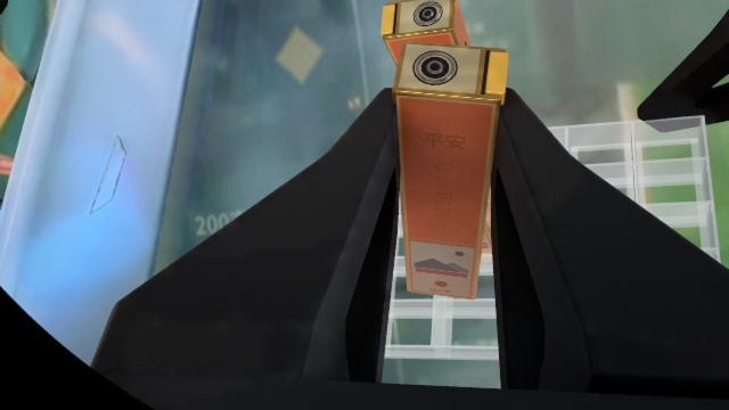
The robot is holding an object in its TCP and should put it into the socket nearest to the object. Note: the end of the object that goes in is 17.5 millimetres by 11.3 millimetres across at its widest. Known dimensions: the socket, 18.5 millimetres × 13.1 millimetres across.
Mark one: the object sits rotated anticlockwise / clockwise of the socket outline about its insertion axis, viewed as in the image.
clockwise

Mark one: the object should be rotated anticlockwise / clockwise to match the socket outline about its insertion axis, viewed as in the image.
anticlockwise

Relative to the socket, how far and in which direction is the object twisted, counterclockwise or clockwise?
It's twisted 4° clockwise.

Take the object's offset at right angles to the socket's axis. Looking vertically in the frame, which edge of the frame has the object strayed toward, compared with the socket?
The top edge

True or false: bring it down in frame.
True

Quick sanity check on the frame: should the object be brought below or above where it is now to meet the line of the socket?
Below

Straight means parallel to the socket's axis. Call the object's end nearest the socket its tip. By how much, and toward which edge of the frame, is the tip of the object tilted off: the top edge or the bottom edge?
4° toward the bottom edge

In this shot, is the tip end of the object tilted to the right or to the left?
It's tilted to the left.

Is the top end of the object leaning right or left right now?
Right

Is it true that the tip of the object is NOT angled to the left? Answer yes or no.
no

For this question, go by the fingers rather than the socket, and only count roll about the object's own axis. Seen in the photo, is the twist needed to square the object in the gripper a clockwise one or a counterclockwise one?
It's a counterclockwise twist.
